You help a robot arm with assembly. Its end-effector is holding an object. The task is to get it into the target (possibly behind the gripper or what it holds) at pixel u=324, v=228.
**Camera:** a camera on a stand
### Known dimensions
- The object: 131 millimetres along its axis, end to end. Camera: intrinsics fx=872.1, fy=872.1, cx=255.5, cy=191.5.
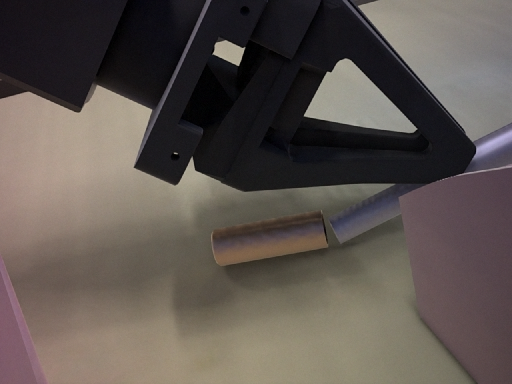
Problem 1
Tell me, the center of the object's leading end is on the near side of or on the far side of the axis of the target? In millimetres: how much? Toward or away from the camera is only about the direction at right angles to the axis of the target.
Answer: Can't tell exactly from this view: probably between 3 mm to the near side and 21 mm to the far side. A closer look or another angle would help.
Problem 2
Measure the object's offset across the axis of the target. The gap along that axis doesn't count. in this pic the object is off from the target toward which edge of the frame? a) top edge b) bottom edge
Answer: b
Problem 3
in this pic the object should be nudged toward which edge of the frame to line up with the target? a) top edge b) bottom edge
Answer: a
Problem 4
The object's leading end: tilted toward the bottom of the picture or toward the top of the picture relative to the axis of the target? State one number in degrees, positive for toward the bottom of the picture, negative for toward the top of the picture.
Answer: 16.1
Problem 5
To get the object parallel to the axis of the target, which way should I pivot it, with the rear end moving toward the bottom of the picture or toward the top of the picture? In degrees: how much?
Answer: 16.1 deg down
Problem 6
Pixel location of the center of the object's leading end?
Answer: (333, 230)
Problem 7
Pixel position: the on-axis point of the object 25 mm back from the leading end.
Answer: (399, 198)
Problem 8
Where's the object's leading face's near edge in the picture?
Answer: (334, 230)
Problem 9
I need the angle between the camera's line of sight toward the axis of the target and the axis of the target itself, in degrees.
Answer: 86.6
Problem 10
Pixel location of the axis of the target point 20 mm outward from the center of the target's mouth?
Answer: (382, 218)
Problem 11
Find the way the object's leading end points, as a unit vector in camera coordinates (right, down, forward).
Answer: [-0.90, 0.44, 0.02]
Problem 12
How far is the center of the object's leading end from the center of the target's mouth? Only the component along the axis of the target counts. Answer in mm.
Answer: 3 mm
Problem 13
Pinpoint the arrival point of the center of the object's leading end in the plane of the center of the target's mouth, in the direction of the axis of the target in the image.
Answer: (325, 232)
